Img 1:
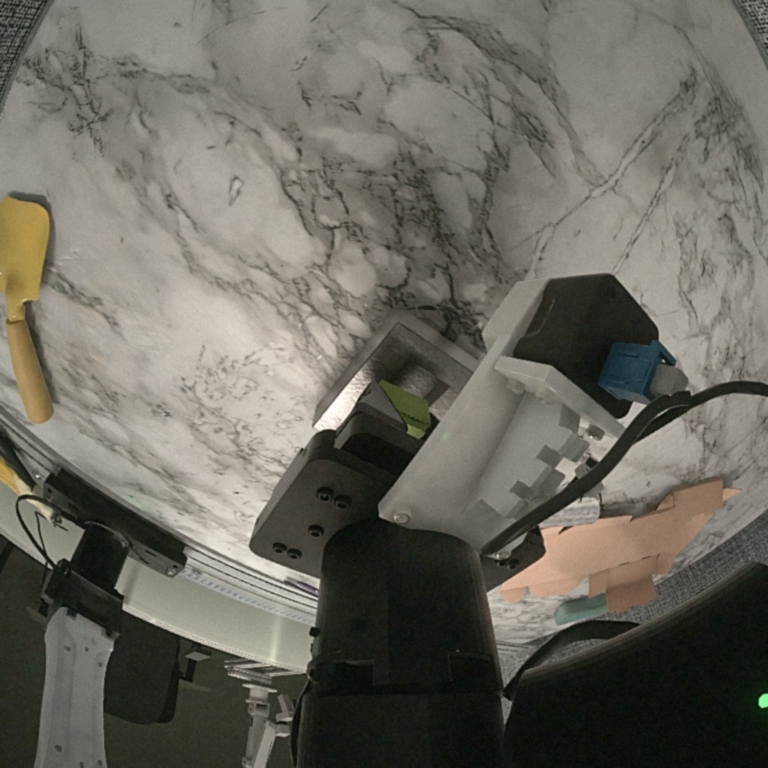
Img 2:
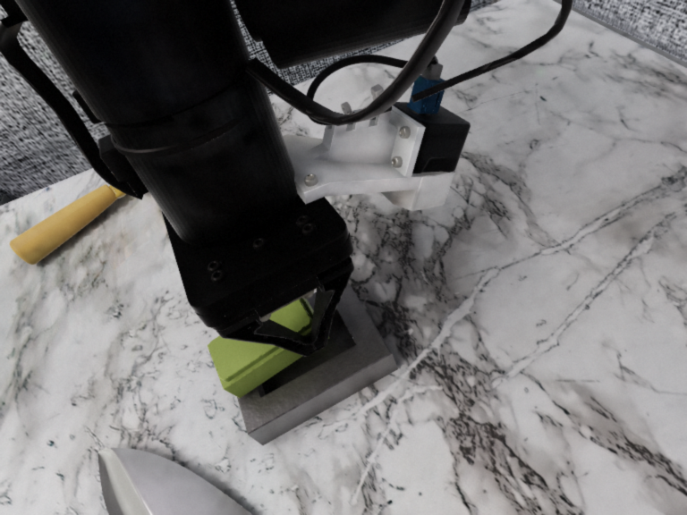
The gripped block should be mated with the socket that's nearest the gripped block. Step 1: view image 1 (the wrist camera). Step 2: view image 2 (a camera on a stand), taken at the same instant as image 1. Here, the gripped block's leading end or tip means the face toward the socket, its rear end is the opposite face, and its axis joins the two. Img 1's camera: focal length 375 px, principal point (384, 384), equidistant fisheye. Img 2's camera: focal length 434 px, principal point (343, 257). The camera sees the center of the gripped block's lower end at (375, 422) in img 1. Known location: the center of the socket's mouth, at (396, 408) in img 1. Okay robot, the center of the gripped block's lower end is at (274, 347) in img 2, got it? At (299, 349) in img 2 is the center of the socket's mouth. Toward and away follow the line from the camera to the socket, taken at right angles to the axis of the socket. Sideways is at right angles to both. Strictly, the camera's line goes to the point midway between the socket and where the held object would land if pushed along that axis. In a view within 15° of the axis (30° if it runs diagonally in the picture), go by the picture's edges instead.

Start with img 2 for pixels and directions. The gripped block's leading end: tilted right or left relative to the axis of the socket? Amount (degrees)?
5° right
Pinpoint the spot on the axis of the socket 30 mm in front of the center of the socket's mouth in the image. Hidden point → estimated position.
(282, 325)
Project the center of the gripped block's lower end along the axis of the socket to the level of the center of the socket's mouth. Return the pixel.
(278, 351)
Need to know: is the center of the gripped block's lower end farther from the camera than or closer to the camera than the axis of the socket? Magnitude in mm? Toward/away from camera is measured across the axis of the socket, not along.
9 mm farther
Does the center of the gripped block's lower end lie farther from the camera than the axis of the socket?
Yes
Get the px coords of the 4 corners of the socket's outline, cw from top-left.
(245, 353), (335, 305), (356, 344), (260, 397)
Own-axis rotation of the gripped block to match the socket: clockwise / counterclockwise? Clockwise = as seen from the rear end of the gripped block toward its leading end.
Clockwise
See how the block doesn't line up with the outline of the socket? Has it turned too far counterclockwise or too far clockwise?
counterclockwise
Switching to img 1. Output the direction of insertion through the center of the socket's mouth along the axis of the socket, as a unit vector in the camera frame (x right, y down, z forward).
[0.00, -0.59, 0.81]
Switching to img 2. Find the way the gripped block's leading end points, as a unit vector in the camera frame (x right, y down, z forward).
[0.28, 0.52, 0.81]
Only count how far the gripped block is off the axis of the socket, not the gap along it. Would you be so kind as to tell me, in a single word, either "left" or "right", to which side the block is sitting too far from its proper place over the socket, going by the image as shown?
left
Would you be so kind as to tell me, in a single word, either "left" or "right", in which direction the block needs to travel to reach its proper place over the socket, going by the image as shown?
right
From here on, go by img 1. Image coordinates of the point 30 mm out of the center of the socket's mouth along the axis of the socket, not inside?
(397, 443)
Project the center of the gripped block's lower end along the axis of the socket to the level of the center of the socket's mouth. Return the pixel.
(376, 416)
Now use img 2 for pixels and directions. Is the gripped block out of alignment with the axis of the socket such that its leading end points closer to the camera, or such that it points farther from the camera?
Farther
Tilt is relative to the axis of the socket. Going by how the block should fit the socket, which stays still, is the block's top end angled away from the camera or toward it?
The top end is angled 3 degrees toward the camera.
